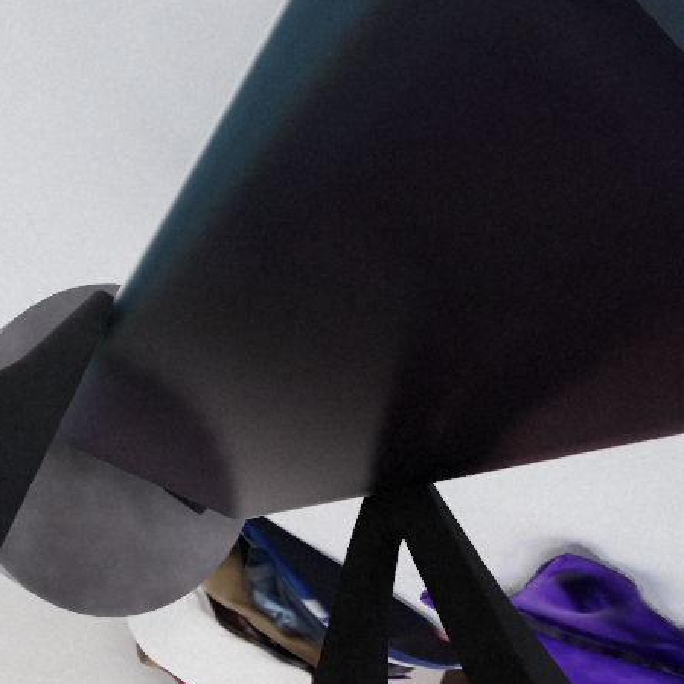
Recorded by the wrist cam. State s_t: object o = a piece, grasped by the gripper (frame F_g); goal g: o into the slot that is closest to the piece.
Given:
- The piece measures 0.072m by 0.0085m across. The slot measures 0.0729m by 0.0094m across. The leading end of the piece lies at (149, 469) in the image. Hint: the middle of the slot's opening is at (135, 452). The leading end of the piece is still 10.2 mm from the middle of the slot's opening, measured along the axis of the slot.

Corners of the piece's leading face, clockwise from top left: (56, 413), (239, 499), (233, 520), (45, 436)
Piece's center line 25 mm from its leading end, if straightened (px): (192, 470)
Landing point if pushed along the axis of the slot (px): (134, 469)

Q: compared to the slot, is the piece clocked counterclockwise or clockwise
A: counterclockwise

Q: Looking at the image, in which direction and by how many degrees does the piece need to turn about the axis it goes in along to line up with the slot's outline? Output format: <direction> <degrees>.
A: clockwise 7

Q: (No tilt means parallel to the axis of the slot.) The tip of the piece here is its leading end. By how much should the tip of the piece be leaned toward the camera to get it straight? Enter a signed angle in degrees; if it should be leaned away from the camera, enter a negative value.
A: 11°

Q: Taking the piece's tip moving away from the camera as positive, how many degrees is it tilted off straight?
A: 11°

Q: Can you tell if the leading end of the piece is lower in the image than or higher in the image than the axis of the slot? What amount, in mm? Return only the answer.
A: Lower, 5.8 mm

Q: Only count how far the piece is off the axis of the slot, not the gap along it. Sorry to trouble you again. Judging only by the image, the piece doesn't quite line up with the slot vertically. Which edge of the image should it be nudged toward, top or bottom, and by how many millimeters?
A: Top, 5.8 mm

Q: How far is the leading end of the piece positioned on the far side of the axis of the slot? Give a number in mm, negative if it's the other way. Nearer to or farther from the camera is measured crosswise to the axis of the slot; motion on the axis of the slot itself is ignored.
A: -0.5

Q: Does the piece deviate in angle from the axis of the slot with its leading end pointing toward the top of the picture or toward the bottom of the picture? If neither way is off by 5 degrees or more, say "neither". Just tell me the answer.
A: Down
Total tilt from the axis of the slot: 15 degrees
